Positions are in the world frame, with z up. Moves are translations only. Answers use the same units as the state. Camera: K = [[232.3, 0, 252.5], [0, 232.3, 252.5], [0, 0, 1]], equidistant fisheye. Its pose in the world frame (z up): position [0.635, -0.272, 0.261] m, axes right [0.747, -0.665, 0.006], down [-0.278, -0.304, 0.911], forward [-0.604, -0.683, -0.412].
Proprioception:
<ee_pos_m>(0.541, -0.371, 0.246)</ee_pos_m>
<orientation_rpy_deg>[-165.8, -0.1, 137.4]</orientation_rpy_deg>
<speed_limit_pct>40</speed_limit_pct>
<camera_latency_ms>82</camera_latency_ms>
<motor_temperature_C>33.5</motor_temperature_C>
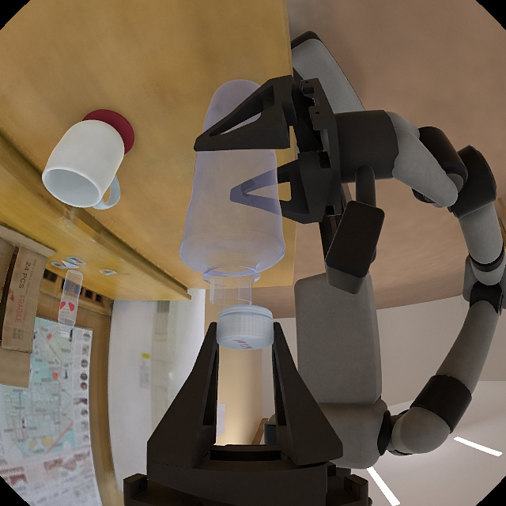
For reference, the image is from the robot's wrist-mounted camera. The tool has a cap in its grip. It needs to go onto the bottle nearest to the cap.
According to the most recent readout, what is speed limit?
40%

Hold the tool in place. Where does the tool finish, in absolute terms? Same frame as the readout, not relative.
(0.541, -0.371, 0.246)
